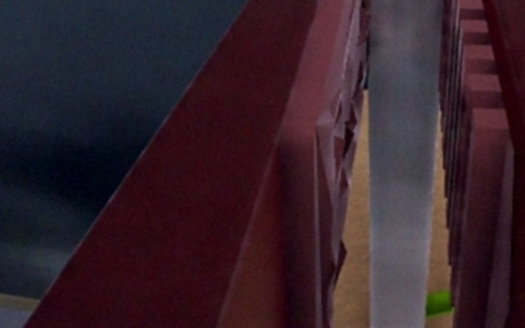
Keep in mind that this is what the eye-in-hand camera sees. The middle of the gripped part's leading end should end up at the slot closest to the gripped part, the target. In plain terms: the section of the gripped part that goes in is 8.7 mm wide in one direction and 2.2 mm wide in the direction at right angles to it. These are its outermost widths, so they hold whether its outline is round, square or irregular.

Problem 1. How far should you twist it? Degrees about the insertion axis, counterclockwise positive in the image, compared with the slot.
+9

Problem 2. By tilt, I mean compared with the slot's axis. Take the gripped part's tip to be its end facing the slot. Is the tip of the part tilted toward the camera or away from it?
away

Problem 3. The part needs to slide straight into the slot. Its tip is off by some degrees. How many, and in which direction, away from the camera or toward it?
2 degrees, away from the camera.

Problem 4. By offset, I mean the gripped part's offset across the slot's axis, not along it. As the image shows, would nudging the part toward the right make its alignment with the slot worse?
No

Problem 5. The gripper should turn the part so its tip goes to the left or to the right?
So the tip goes to the right.

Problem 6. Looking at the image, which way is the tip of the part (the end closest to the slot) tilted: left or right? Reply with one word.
left

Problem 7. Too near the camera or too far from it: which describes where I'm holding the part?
Too near the camera.

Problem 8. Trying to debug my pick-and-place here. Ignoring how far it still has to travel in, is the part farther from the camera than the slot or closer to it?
Closer

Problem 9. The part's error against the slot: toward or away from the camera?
Toward
